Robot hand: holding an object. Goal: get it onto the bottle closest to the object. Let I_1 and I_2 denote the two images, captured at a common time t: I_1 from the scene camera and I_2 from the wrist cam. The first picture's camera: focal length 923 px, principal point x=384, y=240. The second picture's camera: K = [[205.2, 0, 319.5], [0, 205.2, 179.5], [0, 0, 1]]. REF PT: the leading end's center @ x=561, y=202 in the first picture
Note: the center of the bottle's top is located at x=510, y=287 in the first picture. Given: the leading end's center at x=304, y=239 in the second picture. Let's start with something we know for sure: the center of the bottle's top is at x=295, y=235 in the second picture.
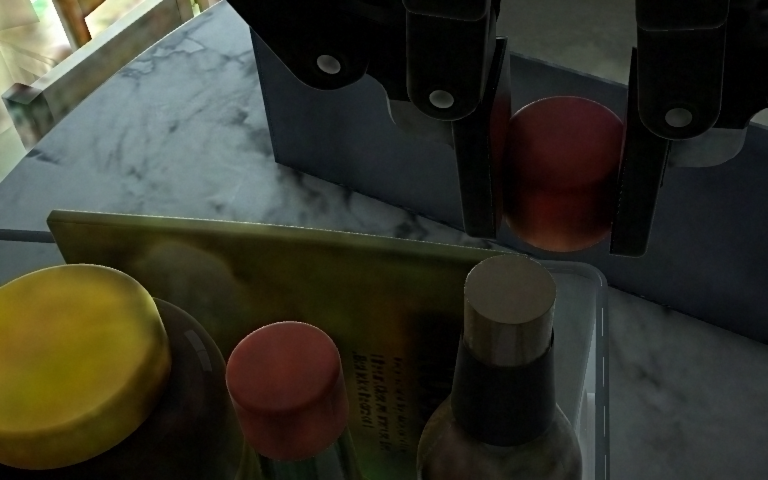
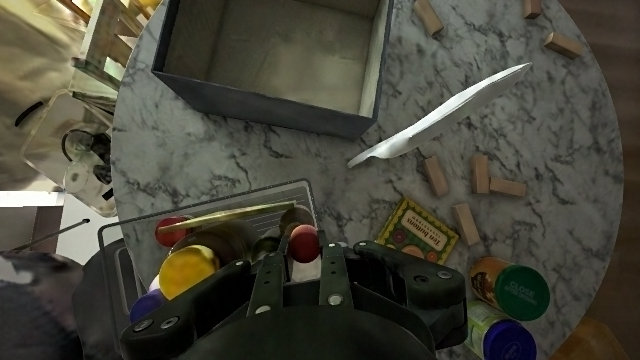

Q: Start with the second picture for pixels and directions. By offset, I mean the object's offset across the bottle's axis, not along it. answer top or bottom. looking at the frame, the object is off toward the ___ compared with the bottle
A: top
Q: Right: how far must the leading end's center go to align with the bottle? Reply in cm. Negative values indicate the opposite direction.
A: -0.9
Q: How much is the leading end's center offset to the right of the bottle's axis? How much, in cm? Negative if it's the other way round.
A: 0.9
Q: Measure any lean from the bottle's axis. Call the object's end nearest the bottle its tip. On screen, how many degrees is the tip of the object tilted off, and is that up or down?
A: 9°, up
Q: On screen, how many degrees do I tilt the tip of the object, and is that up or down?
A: 9°, down
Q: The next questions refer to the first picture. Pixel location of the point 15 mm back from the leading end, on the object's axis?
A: x=565, y=156
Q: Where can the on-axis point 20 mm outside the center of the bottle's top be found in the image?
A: x=513, y=228
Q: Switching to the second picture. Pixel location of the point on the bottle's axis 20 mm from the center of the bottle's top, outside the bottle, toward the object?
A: x=294, y=240
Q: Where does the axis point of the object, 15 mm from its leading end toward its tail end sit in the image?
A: x=305, y=245
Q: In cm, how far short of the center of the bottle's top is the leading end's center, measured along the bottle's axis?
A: 2.8 cm
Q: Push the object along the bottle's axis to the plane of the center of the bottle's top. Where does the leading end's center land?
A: x=304, y=233
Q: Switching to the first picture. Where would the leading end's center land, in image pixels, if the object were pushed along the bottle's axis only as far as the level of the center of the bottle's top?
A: x=552, y=289
